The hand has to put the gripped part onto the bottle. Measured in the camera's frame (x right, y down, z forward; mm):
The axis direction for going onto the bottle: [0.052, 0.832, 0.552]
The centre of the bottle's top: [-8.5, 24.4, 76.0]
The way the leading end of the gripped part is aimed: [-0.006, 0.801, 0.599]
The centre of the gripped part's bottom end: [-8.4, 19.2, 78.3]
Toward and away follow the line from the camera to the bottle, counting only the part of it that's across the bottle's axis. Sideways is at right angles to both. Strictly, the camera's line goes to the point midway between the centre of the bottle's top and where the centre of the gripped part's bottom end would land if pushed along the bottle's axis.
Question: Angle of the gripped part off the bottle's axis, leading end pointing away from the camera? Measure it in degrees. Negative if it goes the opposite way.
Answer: 4
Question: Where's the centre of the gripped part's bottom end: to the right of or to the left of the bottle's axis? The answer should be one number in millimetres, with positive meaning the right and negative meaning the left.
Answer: 1.3
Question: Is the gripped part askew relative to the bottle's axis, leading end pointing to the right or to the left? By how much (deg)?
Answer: Left, 3 deg
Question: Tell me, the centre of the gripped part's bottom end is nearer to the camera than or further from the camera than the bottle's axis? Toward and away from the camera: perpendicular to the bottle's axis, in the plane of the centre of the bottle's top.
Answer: Further
